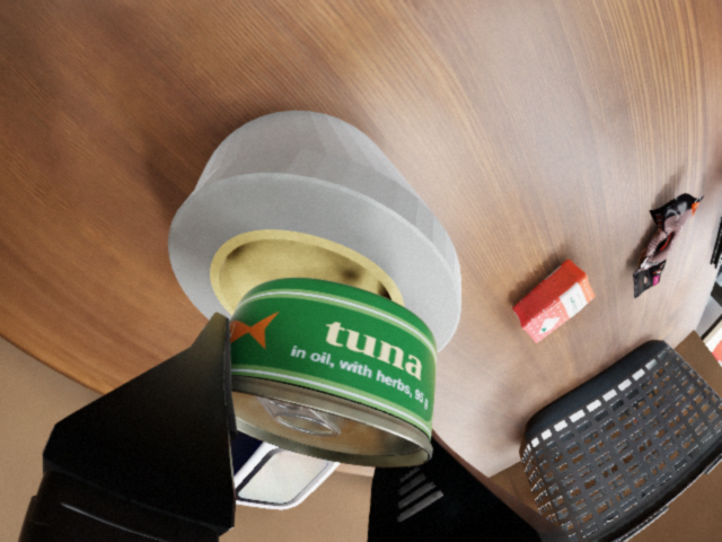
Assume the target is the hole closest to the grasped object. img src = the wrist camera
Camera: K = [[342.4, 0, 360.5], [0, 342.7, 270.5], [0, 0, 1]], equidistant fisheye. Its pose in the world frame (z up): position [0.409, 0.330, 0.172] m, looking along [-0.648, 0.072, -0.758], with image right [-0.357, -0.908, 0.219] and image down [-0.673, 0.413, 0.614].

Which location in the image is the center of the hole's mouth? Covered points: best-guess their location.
(303, 307)
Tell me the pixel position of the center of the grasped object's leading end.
(334, 340)
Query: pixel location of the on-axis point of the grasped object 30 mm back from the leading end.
(313, 420)
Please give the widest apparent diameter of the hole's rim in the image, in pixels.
181 px
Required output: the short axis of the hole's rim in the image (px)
103 px
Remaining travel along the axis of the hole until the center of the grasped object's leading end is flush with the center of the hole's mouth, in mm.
19.5 mm
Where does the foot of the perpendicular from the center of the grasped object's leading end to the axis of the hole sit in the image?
(289, 346)
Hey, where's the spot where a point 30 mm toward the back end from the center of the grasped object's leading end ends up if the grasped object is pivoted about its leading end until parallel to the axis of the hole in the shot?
(314, 420)
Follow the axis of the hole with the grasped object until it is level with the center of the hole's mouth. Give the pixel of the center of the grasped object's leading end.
(345, 298)
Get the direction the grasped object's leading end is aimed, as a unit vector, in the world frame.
[0.02, -0.43, -0.90]
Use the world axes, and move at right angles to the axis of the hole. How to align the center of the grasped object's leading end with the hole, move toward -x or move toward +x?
-x
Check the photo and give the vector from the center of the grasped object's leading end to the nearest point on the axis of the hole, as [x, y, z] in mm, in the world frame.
[-3.3, 19.4, -8.8]
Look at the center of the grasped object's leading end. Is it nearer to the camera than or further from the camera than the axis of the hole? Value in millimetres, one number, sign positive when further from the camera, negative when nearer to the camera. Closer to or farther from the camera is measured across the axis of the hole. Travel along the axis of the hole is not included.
-15.3
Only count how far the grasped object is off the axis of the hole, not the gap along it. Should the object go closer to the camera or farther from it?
Farther
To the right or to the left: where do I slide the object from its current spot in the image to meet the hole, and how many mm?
To the left, 15.3 mm
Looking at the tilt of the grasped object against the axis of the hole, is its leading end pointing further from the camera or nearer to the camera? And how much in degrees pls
nearer, 2°
